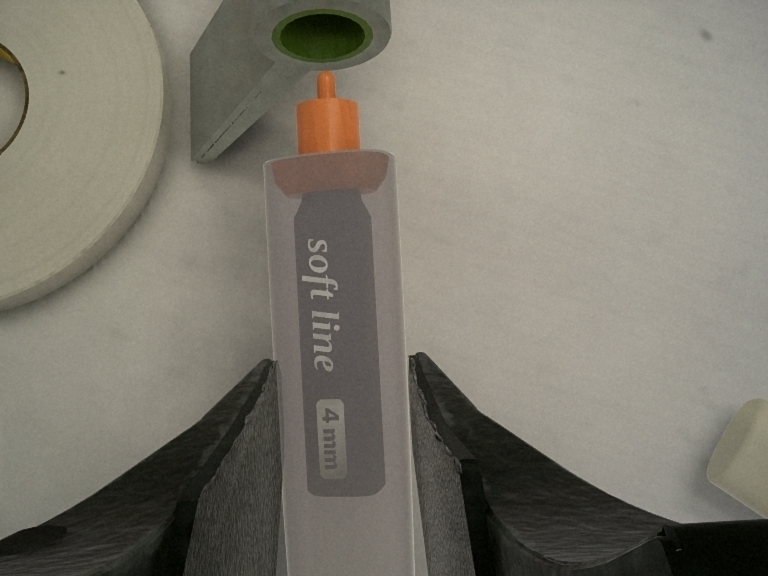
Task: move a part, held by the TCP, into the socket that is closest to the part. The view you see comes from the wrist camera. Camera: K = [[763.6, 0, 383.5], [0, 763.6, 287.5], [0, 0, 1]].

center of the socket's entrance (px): [322, 37]
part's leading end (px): [325, 71]
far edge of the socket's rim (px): [323, 59]
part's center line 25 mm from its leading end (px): [332, 203]
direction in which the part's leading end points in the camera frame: [-0.05, -1.00, 0.03]
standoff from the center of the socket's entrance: 7 mm
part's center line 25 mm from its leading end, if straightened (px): [331, 197]
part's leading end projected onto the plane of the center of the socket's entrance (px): [323, 38]

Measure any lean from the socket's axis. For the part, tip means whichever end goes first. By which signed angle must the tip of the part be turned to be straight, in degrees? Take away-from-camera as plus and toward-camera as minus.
+10°

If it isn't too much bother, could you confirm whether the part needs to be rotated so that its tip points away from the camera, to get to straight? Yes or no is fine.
Yes

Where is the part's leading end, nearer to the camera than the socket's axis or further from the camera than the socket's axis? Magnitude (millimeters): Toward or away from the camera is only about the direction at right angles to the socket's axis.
0 mm
